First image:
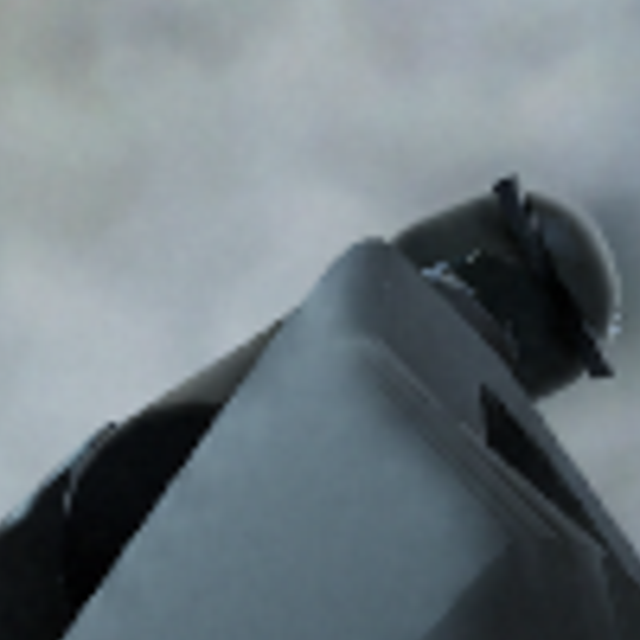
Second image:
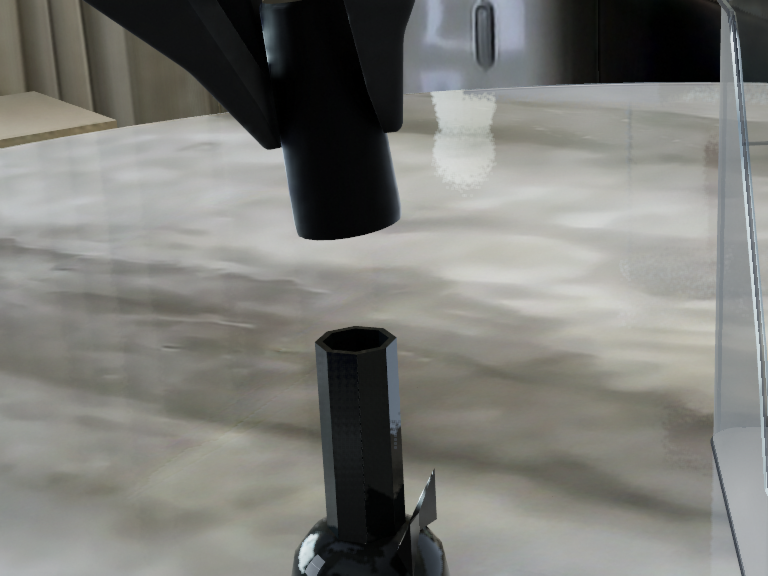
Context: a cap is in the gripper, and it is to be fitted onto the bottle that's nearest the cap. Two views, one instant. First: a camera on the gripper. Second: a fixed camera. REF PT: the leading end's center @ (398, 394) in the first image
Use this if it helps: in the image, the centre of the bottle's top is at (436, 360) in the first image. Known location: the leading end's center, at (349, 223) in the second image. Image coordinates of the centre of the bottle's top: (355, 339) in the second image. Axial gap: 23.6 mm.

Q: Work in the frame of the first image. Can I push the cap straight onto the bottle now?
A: No. Swing the cap's tail end 5° right and 4° up in the image, pivoting on its leading end. Then guide it straight on.
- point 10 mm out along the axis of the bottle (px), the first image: (421, 375)
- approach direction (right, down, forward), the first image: [0.16, -0.14, 0.98]
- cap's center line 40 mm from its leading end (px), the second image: (311, 15)
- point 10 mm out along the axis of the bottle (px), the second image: (352, 291)
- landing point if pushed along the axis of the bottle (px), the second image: (356, 339)
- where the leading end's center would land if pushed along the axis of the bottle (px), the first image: (435, 358)
